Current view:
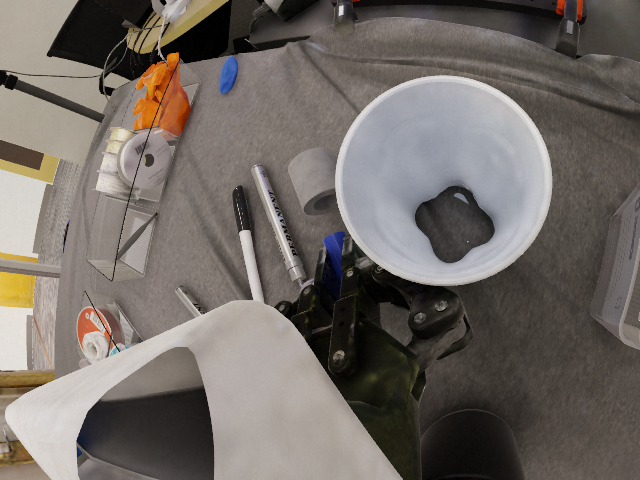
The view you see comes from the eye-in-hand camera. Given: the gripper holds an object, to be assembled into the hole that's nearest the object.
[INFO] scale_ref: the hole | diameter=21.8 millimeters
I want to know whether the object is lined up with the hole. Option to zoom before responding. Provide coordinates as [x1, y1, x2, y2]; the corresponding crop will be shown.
[270, 170, 380, 280]
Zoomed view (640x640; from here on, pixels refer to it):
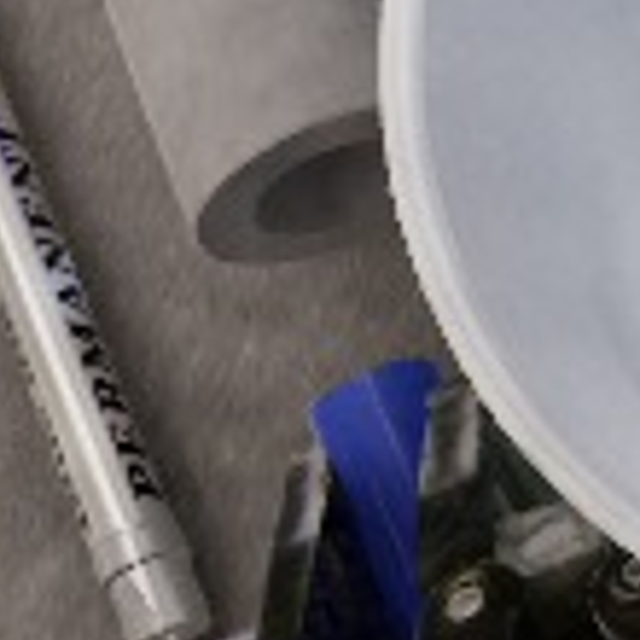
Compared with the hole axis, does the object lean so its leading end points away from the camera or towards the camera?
Towards
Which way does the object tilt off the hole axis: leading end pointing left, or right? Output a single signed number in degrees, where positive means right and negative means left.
0
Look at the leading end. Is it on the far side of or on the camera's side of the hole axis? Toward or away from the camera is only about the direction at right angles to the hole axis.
Far side
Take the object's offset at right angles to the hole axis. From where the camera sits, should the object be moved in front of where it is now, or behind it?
in front
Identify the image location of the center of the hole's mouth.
[336, 188]
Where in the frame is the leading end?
[369, 383]
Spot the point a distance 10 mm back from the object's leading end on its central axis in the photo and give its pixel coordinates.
[400, 459]
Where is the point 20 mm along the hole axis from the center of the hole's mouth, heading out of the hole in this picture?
[396, 329]
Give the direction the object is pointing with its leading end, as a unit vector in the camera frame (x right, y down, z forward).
[-0.36, -0.91, 0.22]
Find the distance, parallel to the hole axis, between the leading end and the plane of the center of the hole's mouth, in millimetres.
23.5 mm
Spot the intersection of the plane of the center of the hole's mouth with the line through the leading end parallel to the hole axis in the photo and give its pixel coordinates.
[301, 218]
